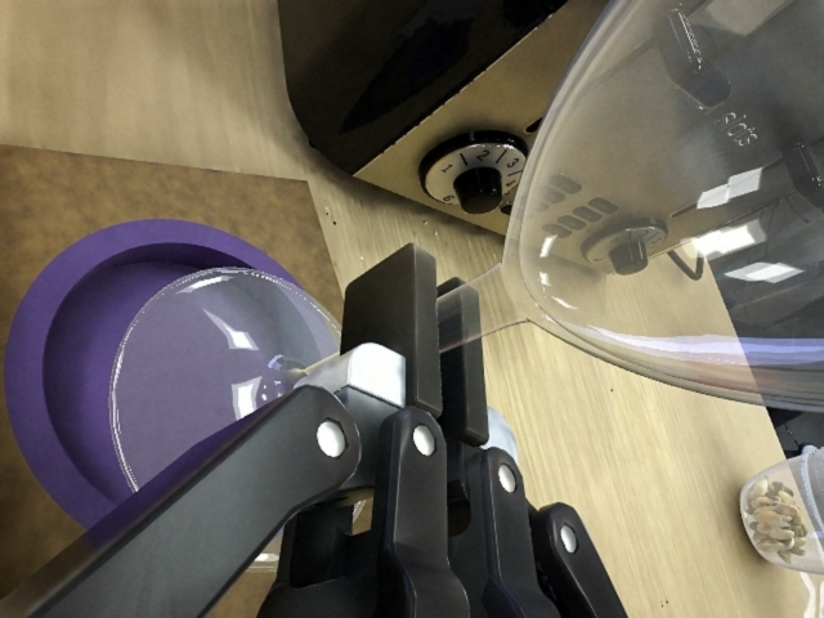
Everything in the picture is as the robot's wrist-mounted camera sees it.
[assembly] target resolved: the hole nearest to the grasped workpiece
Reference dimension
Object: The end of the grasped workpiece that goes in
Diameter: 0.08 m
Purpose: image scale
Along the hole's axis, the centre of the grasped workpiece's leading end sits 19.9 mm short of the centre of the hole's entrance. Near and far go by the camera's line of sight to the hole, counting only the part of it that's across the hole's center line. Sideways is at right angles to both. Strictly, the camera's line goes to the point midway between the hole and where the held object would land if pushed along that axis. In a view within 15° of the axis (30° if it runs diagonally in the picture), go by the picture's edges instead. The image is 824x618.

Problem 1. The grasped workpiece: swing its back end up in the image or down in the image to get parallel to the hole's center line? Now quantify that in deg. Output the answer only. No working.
up, 2°
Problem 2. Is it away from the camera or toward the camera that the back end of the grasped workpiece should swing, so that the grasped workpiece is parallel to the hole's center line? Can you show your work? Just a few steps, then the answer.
If it were straight, the grasped workpiece would be seen about 34° from end-on
It's seen about 37° from end-on
Its back end leans 37 - 34 = 3° away from the camera, so its leading end points toward the camera
=> toward
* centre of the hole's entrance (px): [207, 375]
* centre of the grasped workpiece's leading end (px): [264, 408]
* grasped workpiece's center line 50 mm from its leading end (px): [395, 349]
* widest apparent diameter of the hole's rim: 299 px
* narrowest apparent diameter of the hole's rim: 271 px
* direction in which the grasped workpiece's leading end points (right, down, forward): [-0.71, 0.35, 0.61]
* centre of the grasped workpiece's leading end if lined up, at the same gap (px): [241, 353]
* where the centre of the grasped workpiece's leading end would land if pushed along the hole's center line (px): [227, 426]
